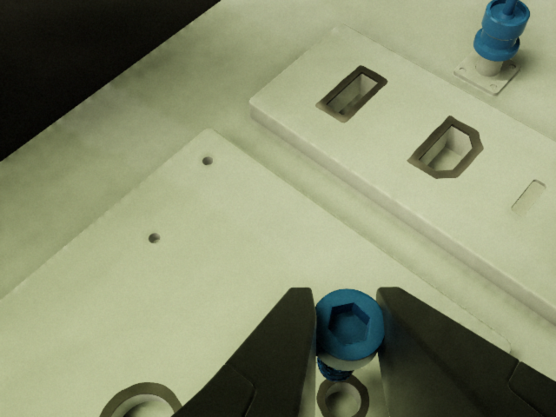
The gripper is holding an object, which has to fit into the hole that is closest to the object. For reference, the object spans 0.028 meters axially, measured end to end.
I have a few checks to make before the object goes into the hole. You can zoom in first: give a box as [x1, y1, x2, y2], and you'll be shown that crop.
[230, 237, 410, 417]
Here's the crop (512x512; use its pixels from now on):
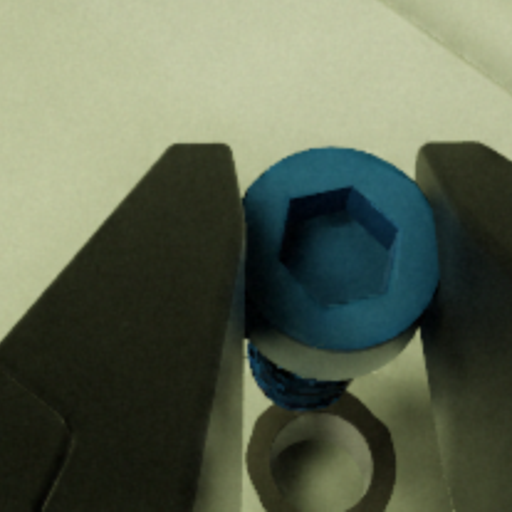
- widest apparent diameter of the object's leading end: 113 px
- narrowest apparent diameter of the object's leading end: 107 px
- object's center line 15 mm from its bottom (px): [319, 302]
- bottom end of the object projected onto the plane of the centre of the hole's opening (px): [290, 427]
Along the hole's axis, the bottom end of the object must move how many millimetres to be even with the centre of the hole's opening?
Unclear when looking along the axis: roughly 7 to 23 mm. A side view would settle it.
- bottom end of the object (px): [301, 355]
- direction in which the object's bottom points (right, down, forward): [0.01, 0.47, 0.88]
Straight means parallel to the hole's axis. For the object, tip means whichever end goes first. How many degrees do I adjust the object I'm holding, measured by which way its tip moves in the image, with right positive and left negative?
2°
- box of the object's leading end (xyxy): [247, 302, 356, 411]
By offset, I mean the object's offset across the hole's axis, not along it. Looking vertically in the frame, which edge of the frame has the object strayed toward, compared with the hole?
The top edge
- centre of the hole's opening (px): [321, 462]
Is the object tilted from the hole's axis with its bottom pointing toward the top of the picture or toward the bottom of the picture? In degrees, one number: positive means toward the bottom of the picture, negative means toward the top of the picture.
-3
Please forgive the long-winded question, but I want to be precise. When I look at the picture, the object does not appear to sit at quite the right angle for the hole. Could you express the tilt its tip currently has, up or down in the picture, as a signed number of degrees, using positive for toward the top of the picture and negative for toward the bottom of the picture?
+3°
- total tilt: 4°
